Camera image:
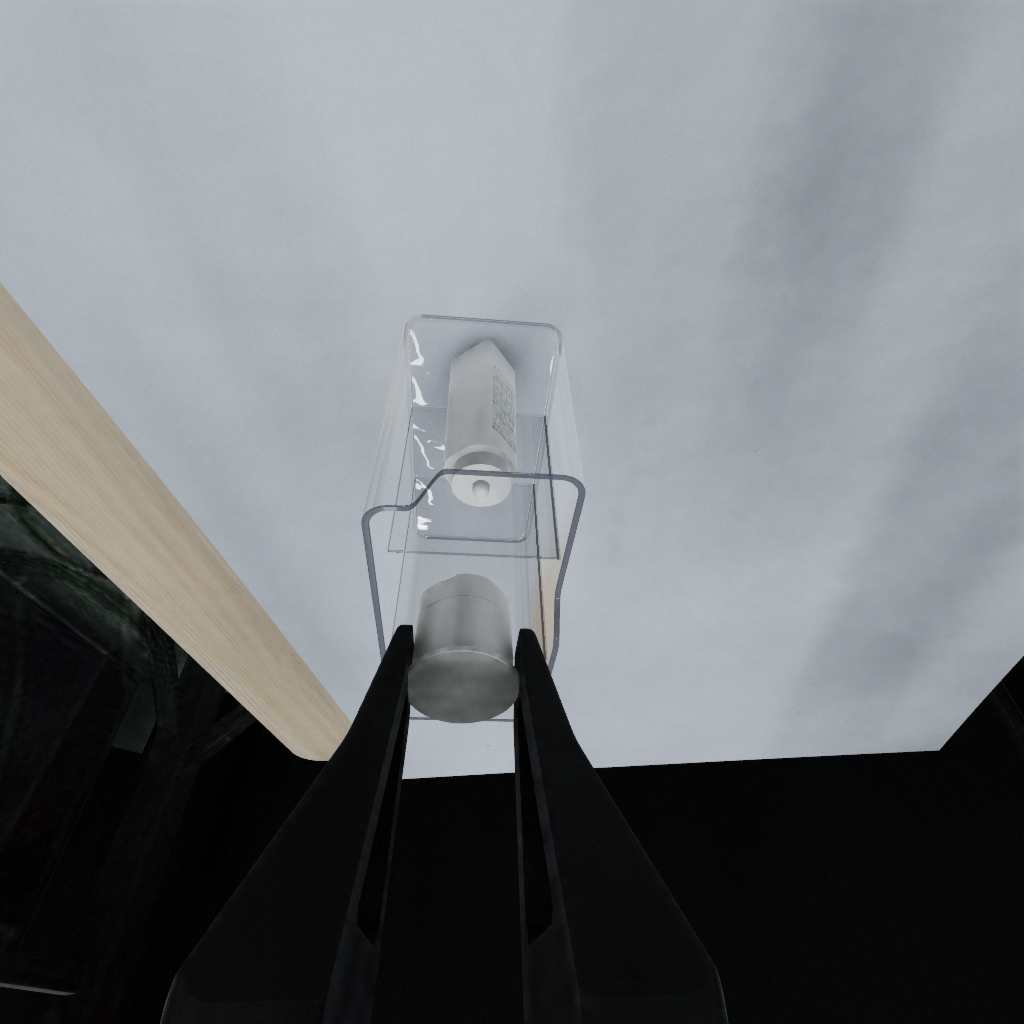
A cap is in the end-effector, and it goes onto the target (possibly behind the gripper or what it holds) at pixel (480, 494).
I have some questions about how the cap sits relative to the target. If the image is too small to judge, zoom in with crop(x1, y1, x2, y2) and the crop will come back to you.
crop(300, 480, 610, 790)
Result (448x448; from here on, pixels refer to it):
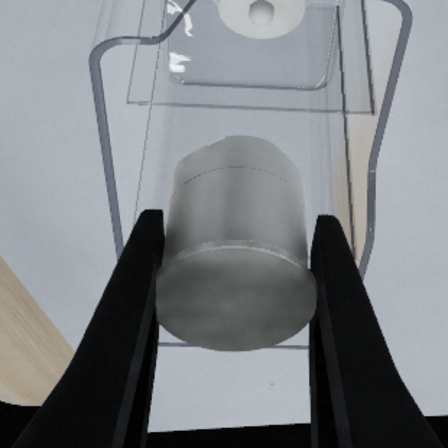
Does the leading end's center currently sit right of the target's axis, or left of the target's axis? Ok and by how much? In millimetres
3.2 mm left
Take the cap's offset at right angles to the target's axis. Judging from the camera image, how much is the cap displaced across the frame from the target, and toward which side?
3.2 mm toward the left
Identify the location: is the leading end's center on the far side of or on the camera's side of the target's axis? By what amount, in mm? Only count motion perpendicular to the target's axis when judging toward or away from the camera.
0.1 mm to the camera's side
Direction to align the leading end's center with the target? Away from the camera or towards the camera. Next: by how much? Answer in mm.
0.1 mm away
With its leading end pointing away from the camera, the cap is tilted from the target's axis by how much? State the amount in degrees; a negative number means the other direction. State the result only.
10
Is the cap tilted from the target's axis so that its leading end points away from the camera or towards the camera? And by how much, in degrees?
10 degrees away
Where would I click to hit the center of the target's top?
(261,21)
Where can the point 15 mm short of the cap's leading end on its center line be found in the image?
(236,247)
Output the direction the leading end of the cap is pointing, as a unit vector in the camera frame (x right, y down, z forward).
[-0.04, -0.60, 0.80]
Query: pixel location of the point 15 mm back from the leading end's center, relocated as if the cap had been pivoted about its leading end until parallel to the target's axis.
(235,257)
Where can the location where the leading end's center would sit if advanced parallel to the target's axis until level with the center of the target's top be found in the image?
(246,20)
